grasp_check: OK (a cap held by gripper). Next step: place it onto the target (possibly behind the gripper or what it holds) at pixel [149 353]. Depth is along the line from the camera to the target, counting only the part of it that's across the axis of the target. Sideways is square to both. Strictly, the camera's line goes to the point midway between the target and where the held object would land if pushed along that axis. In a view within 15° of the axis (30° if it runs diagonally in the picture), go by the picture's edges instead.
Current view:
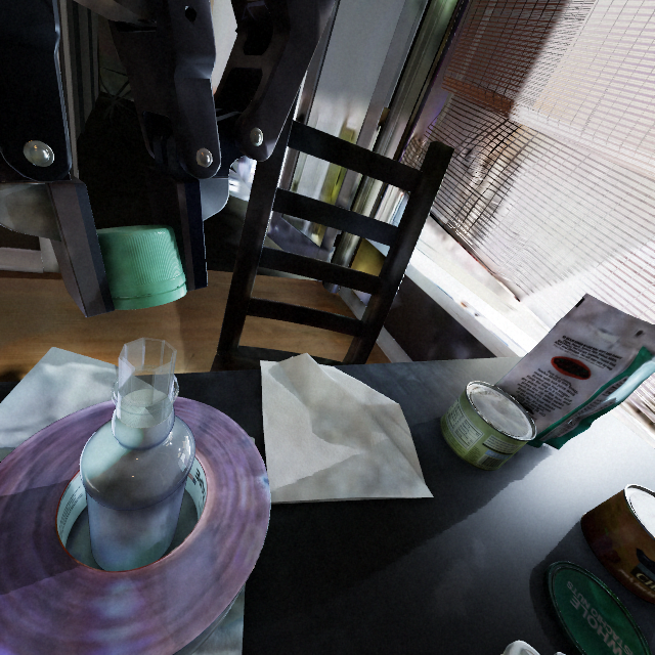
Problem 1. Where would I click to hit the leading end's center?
(147, 297)
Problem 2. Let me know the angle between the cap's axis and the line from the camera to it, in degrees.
76°
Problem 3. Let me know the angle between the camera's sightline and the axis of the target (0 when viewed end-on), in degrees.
48°
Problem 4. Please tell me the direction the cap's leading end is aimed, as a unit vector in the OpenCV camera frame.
[0.04, 0.92, 0.39]
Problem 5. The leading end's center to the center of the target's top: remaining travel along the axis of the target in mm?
29 mm
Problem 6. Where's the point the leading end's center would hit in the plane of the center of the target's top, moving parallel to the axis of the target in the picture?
(144, 359)
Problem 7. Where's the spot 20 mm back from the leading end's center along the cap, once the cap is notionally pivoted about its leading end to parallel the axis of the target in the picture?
(151, 243)
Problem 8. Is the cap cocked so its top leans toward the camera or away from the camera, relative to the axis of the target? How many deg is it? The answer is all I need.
away, 19°
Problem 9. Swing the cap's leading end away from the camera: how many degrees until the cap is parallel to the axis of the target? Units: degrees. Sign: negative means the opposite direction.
19
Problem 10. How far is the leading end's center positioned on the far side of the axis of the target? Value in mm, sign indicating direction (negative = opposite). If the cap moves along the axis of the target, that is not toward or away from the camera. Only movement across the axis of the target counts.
-4
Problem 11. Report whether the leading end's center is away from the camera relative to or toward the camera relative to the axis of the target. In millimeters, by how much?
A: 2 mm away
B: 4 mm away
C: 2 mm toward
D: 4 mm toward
D
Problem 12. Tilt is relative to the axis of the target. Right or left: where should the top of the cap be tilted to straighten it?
right
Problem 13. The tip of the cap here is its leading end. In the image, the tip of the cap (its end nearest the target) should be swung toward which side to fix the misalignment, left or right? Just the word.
left
